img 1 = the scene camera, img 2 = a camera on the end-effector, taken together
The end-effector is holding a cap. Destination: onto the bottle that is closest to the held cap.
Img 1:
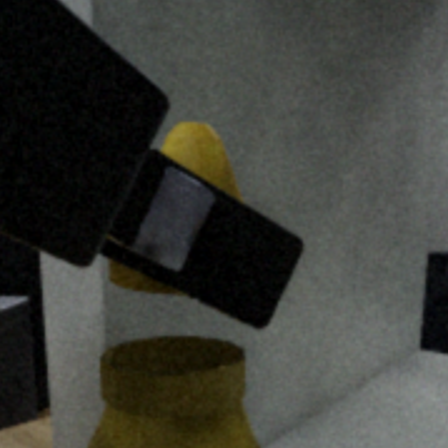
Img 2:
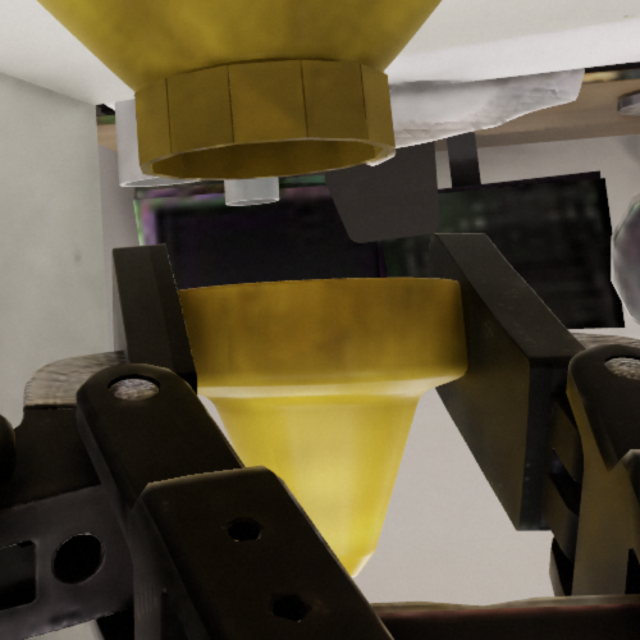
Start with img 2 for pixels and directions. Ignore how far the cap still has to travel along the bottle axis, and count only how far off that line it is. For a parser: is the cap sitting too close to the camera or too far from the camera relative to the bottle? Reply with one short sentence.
It is too far from the camera.
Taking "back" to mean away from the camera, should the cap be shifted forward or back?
forward
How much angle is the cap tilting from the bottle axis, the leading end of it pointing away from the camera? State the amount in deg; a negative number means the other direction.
0.5
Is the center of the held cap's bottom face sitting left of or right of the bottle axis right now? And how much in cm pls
0.4 cm right
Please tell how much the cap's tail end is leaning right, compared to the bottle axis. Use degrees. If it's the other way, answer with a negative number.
-1.1
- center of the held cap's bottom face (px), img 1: x=194, y=279
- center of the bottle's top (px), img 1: x=175, y=353
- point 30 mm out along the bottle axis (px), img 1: x=173, y=221
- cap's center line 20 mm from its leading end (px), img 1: x=194, y=193
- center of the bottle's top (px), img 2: x=264, y=161
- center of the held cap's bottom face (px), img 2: x=306, y=288
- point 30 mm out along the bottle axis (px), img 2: x=285, y=403
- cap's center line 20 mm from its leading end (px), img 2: x=318, y=448
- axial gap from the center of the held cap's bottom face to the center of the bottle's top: 1.6 cm
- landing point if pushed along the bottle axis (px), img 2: x=295, y=167
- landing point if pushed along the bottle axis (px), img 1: x=195, y=344
